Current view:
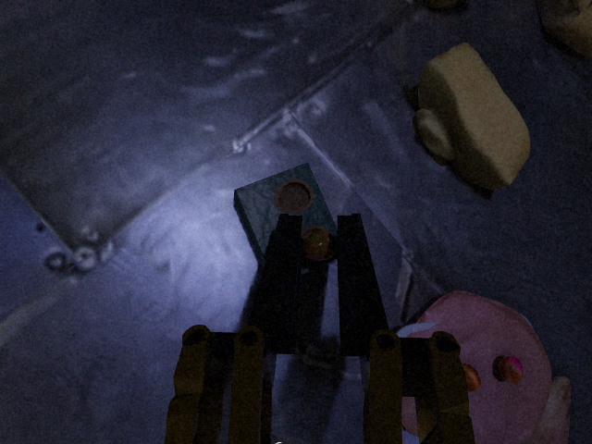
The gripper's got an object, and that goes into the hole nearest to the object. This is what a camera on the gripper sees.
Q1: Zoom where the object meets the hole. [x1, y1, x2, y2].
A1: [250, 200, 350, 300]
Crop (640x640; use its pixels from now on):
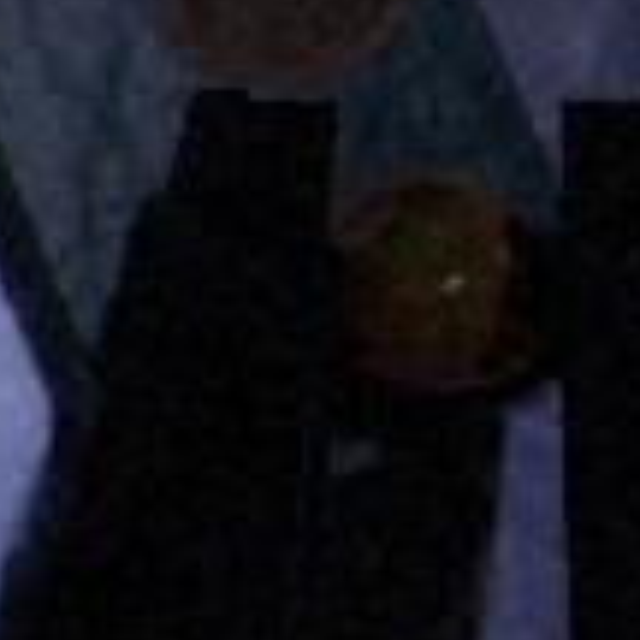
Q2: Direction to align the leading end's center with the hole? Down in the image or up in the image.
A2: Up
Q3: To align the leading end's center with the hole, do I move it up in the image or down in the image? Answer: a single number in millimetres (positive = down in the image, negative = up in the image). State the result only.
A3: -2.9
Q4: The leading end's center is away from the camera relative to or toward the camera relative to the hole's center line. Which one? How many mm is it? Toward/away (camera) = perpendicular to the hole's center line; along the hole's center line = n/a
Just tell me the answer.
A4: Toward, 5.5 mm
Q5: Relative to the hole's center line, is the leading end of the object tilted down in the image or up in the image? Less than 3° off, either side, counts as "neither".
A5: Down
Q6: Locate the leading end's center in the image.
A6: (441, 304)
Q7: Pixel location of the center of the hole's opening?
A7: (414, 279)
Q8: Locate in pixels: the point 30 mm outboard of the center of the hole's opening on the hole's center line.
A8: (505, 252)
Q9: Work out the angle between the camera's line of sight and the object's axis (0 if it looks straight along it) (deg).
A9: 22°
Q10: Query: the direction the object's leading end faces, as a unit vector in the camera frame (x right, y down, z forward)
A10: [-0.18, 0.36, 0.91]
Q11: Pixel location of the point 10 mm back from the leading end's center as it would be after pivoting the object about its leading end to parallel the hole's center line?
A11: (474, 296)
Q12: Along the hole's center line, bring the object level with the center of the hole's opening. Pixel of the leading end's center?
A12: (371, 322)
